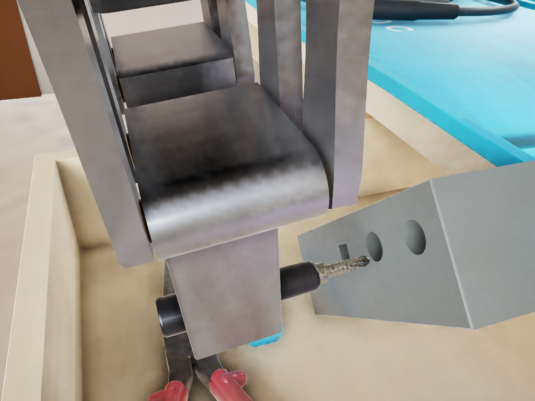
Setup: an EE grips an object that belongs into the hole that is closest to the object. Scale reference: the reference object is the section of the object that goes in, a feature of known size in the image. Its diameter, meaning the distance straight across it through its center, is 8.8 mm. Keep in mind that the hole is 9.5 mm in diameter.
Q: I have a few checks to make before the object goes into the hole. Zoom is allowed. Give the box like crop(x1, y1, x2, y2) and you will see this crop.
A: crop(280, 180, 450, 350)
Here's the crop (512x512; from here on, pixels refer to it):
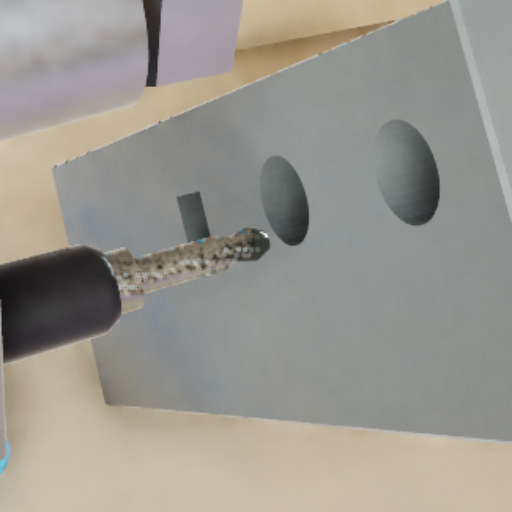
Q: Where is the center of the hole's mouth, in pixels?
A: x=283, y=200
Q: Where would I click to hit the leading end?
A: x=266, y=239
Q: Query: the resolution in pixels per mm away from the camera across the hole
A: 4.7
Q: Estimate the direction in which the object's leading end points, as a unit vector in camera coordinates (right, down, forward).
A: [0.95, -0.22, 0.23]
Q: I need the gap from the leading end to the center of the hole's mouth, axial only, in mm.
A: 5.8
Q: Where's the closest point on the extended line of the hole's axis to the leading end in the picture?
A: x=234, y=211
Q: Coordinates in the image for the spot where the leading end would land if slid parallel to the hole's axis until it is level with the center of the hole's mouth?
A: x=318, y=228
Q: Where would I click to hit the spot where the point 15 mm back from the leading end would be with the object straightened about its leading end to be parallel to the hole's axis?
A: x=127, y=271
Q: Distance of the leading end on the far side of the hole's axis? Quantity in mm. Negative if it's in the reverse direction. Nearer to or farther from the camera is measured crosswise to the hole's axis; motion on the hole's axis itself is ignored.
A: -5.4
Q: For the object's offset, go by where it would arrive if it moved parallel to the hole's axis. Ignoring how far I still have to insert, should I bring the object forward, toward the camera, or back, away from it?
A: I should bring it back.
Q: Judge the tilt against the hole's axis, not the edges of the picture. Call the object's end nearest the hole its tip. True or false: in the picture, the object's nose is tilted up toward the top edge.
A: True
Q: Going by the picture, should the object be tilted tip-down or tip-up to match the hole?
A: tip-down
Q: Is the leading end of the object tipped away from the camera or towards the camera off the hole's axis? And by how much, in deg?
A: 3° towards
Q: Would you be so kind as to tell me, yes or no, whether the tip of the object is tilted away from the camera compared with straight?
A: No
